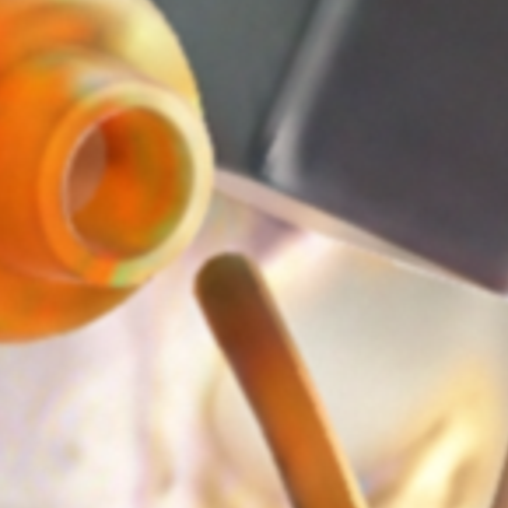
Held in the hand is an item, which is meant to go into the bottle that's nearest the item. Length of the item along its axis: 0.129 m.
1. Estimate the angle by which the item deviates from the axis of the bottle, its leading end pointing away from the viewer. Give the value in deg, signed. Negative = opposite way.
17
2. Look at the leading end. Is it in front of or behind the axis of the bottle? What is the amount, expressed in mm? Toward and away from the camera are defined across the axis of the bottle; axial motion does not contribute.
Behind, 6.7 mm
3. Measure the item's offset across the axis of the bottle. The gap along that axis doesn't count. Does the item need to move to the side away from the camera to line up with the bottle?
No
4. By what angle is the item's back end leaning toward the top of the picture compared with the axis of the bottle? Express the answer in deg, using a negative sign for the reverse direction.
-20
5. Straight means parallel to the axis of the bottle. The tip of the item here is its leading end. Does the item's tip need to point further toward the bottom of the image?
Yes
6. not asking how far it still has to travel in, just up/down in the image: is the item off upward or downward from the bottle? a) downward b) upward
a
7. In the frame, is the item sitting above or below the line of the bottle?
Below
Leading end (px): [227, 281]
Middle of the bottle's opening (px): [129, 184]
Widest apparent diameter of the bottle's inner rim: 151 px
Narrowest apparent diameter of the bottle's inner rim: 122 px
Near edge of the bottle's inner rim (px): [68, 163]
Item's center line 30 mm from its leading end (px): [286, 433]
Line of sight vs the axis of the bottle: 32°
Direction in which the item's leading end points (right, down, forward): [-0.05, -0.50, 0.86]
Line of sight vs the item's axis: 27°
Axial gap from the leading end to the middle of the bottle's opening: 11.7 mm
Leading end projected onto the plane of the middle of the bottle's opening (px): [163, 259]
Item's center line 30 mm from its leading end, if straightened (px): [420, 351]
